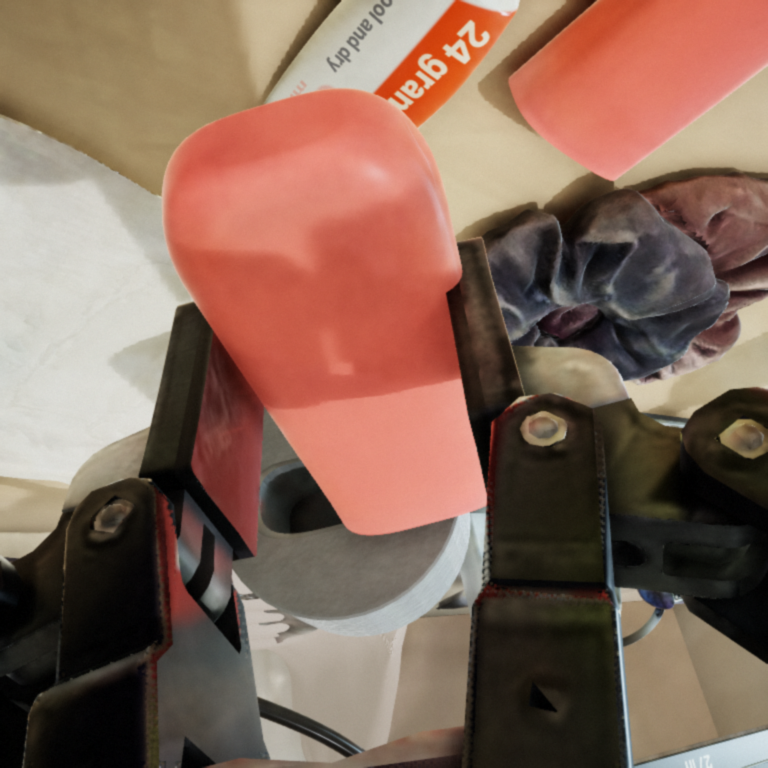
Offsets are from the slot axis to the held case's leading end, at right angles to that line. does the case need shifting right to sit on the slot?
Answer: no
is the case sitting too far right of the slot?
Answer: yes
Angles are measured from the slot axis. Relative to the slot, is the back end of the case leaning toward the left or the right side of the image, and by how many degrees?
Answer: Toward the left side, 2.5 degrees
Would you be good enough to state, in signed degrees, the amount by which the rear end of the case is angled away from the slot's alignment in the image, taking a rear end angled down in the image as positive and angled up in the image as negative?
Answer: -5.0°
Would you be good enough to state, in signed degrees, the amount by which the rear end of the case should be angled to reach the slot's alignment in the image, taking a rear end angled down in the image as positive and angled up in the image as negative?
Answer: +5.0°
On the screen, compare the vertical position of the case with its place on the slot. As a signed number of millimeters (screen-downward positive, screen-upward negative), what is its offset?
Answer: +7 mm
